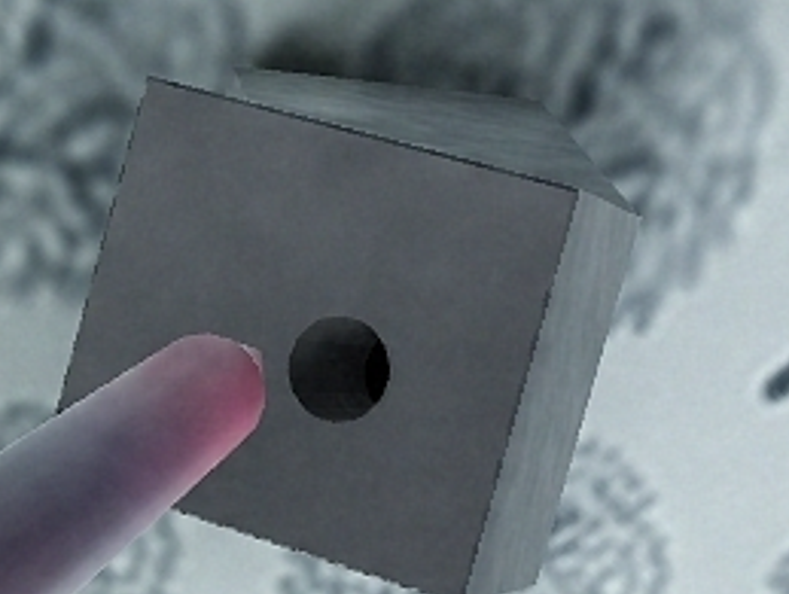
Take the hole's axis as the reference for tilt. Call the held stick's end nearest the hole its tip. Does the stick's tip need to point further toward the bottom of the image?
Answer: Yes
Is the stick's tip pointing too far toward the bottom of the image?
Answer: No
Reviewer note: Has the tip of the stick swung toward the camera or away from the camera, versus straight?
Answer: The tip has swung 9° away from the camera.
